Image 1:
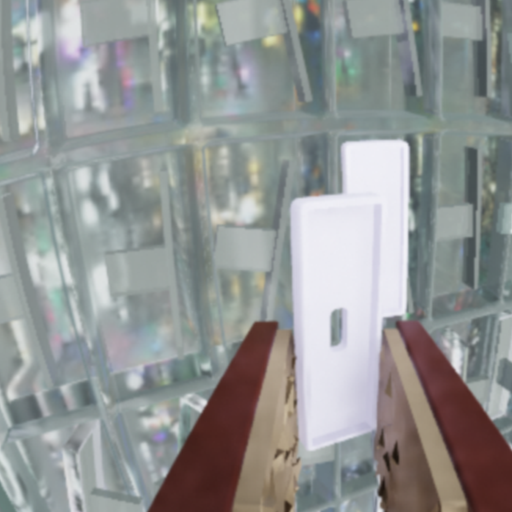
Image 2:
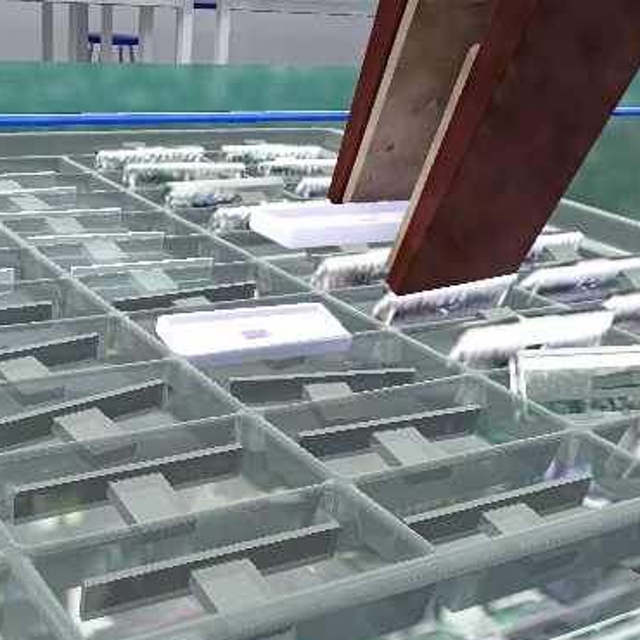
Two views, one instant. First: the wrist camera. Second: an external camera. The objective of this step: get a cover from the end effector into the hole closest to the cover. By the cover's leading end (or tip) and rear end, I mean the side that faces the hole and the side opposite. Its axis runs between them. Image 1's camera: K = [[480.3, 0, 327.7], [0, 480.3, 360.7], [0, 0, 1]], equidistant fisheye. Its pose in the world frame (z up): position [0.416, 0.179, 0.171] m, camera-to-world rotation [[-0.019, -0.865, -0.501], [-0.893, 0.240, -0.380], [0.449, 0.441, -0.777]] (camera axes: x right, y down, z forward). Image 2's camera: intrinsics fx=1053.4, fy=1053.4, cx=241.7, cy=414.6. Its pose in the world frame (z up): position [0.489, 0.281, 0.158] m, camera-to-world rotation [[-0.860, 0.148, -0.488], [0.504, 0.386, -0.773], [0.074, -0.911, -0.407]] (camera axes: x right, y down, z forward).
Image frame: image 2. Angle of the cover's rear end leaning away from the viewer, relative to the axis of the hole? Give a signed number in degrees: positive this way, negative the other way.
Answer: 0
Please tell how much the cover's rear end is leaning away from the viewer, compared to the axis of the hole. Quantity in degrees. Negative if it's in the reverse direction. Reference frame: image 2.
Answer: 0
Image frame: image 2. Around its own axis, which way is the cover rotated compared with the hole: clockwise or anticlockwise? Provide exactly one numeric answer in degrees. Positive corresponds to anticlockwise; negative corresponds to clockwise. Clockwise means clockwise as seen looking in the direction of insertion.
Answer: -1
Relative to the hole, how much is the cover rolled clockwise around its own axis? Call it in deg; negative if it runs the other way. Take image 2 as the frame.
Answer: 1
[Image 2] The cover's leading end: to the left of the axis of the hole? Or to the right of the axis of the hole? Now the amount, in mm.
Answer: Right, 3.4 mm
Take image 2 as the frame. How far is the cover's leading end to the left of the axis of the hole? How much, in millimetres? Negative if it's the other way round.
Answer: -3.4
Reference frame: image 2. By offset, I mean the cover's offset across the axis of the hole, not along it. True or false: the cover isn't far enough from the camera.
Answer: False
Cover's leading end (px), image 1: (333, 325)
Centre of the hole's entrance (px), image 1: (275, 255)
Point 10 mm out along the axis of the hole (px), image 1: (298, 271)
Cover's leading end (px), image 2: (365, 232)
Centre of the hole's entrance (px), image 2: (328, 365)
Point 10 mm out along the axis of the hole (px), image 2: (334, 307)
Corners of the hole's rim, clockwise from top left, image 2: (186, 358), (388, 331), (466, 372), (253, 408)
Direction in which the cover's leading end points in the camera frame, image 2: [-0.08, 0.91, 0.40]
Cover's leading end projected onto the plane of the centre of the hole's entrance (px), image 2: (349, 363)
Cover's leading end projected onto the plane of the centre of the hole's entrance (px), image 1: (275, 277)
